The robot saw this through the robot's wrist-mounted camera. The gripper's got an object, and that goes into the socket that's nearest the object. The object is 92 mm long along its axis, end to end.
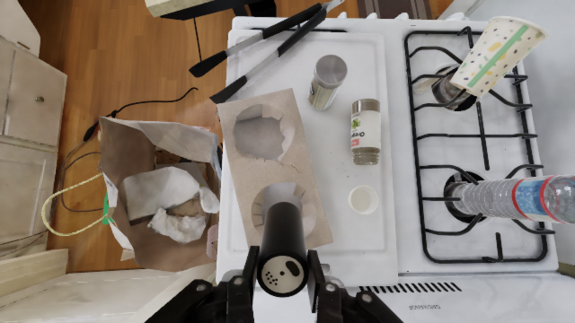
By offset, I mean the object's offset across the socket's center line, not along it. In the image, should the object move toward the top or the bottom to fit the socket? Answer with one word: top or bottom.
top
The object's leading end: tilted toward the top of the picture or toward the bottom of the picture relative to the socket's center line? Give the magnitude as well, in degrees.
Up, 19°
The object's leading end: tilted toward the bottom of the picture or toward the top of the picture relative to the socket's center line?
Up
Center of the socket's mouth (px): (283, 212)
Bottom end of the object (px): (283, 218)
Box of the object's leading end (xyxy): [265, 201, 302, 235]
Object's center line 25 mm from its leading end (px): (283, 229)
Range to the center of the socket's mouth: 29.4 cm
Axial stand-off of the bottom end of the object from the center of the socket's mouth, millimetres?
Can't tell exactly from nearly end-on: about 28 to 58 mm. A look from the side would settle it.
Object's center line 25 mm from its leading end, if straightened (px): (284, 221)
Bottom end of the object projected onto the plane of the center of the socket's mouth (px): (283, 215)
